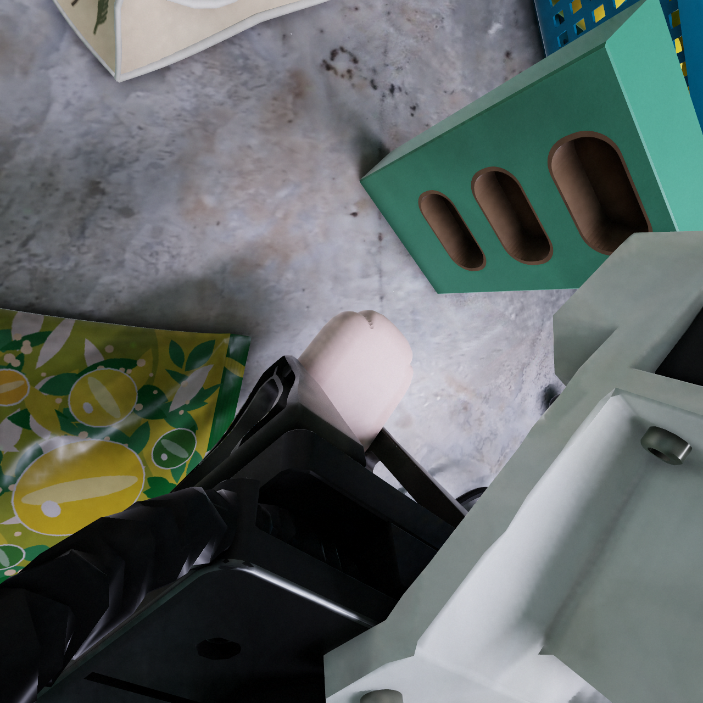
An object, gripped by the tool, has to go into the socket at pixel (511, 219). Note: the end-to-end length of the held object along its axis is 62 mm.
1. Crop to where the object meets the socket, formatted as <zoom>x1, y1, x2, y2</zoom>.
<zoom>240, 90, 620, 470</zoom>
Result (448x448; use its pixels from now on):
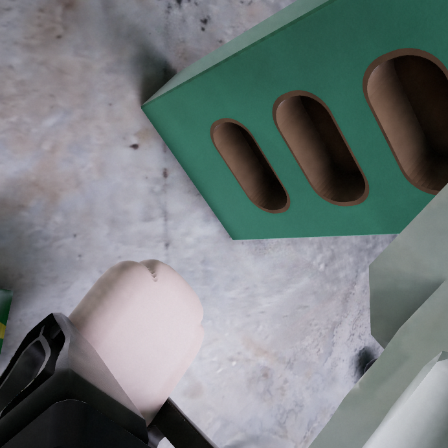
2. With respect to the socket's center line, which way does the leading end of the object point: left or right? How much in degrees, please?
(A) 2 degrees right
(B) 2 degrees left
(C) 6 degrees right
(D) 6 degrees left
D
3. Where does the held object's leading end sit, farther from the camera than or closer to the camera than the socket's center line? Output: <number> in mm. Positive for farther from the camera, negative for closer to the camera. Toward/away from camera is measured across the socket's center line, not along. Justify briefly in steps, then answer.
Leading end at x=177, y=277, socket at x=320, y=152
Gap along the axis ≈ 61.2 mm
Pushed straight in, it lands at x=285, y=161
Its miss has a component of 29.7 px farther from the camera
Scale that way ≈ 1.99 px/mm
Offset = 29.7 / 1.99 = 14.9 mm
So: 14.9
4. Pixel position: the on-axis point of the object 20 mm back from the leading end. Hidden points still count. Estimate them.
x=143, y=324
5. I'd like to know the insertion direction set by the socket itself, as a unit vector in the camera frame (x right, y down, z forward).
[0.66, -0.70, 0.26]
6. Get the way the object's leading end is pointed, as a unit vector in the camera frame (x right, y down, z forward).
[0.58, -0.77, 0.27]
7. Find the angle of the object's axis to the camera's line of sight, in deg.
69
